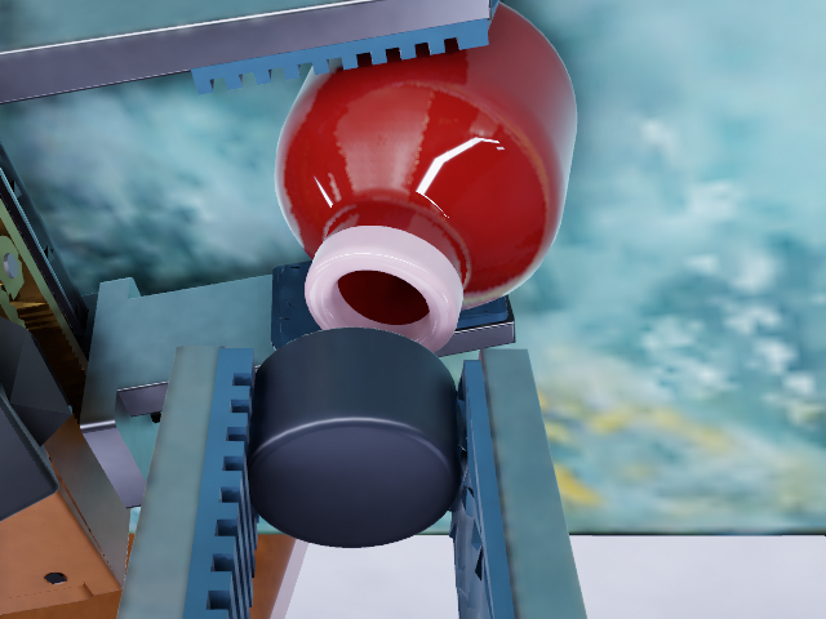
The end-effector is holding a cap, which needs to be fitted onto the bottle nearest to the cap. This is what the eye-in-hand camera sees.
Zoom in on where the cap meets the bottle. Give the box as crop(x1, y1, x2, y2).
crop(60, 110, 530, 580)
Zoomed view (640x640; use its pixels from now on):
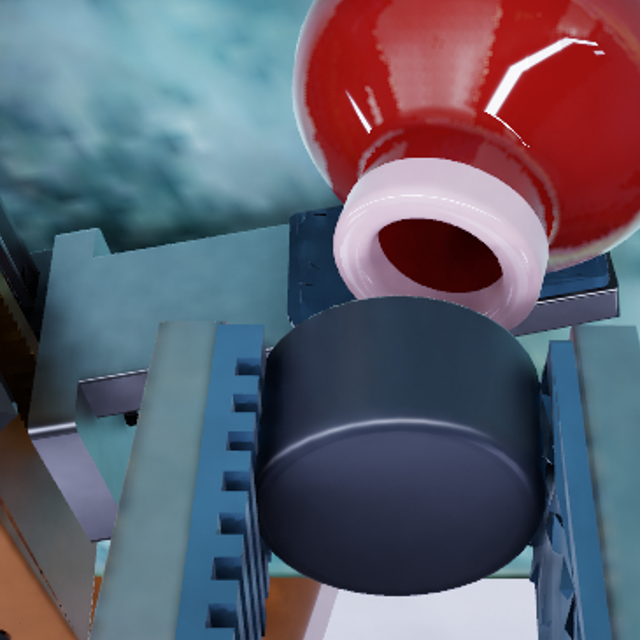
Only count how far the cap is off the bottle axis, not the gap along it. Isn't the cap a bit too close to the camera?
Yes
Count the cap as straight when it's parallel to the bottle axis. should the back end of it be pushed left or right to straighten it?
left
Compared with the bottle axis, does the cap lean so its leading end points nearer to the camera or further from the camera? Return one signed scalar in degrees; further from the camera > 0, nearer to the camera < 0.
+7
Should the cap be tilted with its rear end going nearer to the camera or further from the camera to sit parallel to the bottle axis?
further
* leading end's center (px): (399, 395)
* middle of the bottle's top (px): (432, 274)
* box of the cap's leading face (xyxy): [257, 293, 538, 483]
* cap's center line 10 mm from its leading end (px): (399, 480)
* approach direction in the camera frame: [0.21, -0.71, 0.67]
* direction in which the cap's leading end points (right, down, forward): [-0.04, -0.68, 0.73]
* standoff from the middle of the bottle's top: 17.0 mm
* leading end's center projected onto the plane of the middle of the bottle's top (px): (441, 264)
